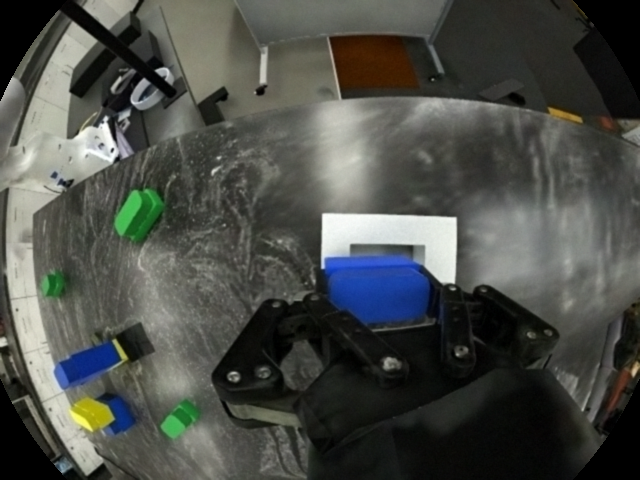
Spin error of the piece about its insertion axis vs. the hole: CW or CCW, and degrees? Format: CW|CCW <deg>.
CCW 2.0
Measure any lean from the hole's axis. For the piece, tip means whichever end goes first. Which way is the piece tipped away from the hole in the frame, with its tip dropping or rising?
rising
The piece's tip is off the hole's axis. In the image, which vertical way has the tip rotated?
Up
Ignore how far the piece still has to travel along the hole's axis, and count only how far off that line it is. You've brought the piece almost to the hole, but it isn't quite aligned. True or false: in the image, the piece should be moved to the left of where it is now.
False
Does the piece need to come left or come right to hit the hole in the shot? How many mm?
Right, 21 mm
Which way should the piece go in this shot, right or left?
It should go right.
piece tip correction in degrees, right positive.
5.0
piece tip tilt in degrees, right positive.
-5.0
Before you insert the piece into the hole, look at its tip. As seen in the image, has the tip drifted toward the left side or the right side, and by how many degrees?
The left side, 5.0 degrees
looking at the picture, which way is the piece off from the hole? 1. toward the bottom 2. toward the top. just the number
1
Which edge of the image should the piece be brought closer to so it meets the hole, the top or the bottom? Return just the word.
top
